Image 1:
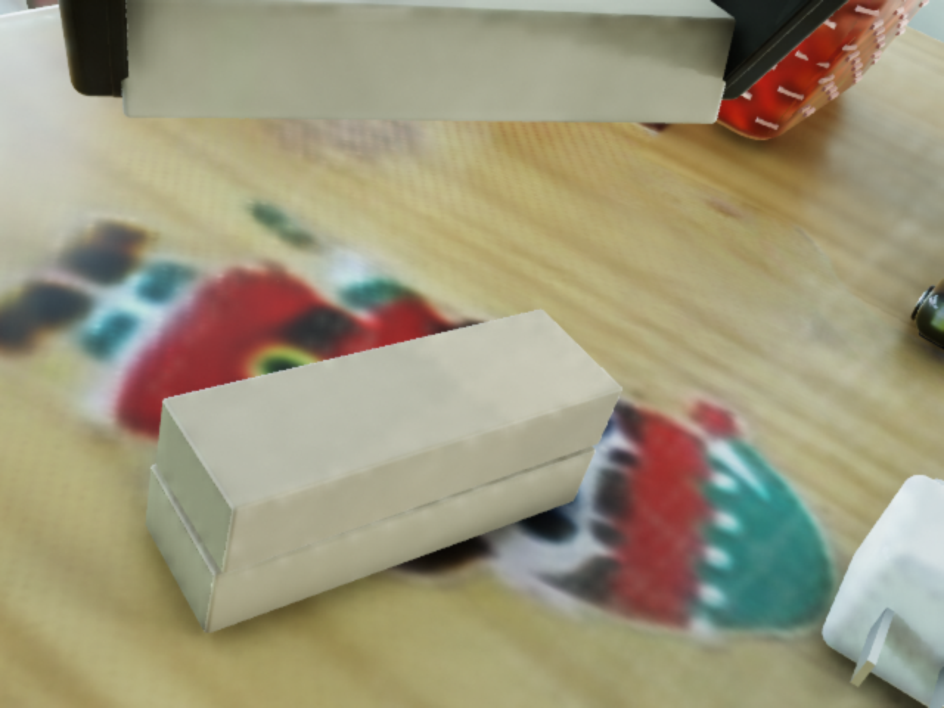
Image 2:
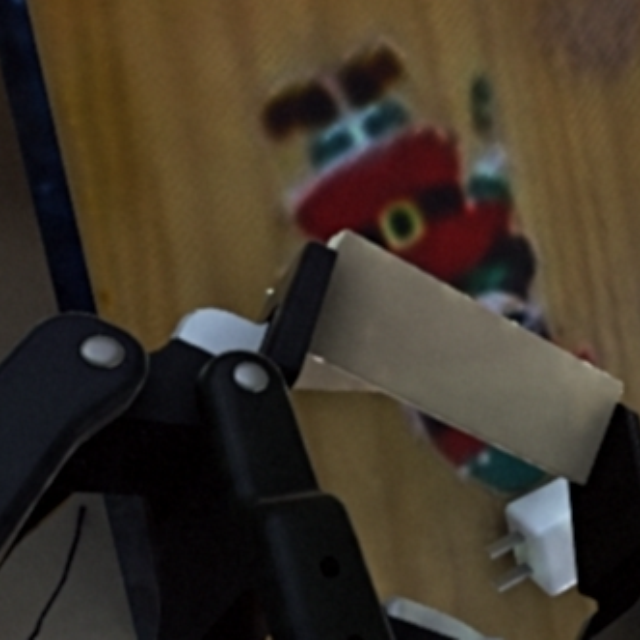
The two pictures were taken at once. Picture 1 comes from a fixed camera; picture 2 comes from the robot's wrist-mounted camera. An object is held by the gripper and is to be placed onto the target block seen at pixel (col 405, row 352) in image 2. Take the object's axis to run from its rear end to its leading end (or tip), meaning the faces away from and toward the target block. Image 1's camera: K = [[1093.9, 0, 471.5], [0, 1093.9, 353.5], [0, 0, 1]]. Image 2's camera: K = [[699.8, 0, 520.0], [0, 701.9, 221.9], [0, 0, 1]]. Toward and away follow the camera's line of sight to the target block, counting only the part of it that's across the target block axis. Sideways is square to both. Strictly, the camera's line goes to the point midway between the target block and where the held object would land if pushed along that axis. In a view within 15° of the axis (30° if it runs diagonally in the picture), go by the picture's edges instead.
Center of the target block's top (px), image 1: x=413, y=392
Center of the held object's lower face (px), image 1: x=420, y=85
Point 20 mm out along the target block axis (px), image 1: x=441, y=293
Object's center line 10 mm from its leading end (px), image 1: x=427, y=9
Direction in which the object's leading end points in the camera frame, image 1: [-0.11, 0.83, 0.55]
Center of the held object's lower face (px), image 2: x=450, y=362
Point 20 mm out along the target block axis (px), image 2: x=429, y=365
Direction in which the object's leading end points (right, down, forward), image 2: [-0.44, 0.14, 0.89]
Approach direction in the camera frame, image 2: [-0.48, -0.01, 0.88]
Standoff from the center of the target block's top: 52 mm
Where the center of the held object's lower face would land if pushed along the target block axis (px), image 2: x=382, y=329
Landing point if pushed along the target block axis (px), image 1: x=350, y=378

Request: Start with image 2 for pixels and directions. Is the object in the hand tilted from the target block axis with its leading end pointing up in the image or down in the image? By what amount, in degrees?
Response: Down, 7°

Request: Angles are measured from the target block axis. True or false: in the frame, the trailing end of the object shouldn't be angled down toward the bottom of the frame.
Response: False

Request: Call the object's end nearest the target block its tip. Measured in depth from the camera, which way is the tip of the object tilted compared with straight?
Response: Away from the camera

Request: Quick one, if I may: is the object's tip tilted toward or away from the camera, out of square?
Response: Away

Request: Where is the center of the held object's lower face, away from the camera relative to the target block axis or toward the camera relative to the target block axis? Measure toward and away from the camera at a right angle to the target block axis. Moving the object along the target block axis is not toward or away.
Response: Toward

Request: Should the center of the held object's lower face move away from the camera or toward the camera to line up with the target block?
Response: Away

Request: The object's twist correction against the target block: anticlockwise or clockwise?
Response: The twist correction is anticlockwise.

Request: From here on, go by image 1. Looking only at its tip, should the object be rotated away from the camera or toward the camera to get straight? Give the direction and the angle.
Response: Away from the camera, 4°
